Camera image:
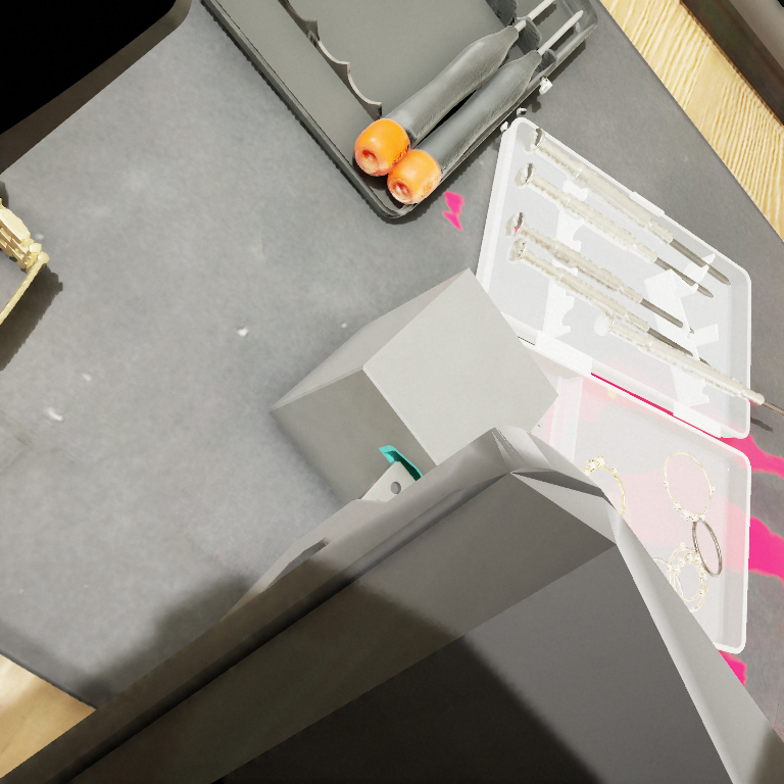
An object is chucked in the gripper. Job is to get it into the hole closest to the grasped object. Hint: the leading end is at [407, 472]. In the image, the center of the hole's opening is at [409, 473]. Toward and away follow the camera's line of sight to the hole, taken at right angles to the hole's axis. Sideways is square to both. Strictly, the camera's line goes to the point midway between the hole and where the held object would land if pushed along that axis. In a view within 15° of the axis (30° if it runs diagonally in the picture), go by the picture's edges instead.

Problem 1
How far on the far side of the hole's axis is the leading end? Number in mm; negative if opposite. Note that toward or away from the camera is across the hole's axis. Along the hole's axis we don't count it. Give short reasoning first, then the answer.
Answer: Leading end at [407, 472], hole at [409, 473]
Gap along the axis ≈ 1.4 mm
Pushed straight in, it lands at [412, 467]
Its miss has a component of 6.2 px to the near side
Scale that way ≈ 2.65 px/mm
Offset = 6.2 / 2.65 = 2.3 mm
Answer: -2.3
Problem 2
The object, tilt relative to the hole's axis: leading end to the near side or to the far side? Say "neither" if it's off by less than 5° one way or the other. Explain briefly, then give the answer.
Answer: If it were straight, the object would be seen about 61° from end-on
It's seen about 61° from end-on
Its rear end leans 61 - 61 = 0°
Answer: neither
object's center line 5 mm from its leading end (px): [391, 491]
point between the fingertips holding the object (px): [347, 547]
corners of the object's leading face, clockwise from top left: [394, 458], [398, 457], [421, 486], [417, 487]
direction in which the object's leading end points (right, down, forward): [0.59, -0.60, 0.54]
